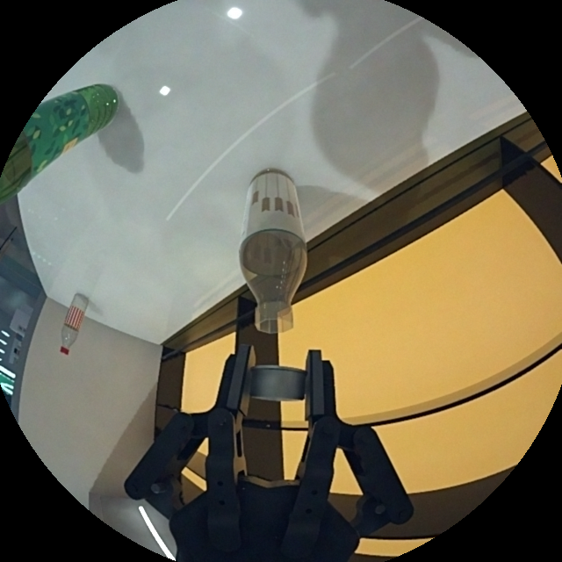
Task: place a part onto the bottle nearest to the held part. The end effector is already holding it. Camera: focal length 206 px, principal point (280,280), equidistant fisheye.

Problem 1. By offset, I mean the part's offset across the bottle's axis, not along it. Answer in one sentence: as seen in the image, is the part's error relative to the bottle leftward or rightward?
Its error is rightward.
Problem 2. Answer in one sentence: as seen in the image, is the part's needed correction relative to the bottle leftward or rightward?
Its needed correction is leftward.
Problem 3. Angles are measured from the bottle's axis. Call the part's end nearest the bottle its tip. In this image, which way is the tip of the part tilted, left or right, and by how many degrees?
Right, 7 degrees
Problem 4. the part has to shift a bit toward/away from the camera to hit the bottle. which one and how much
away, 8 mm
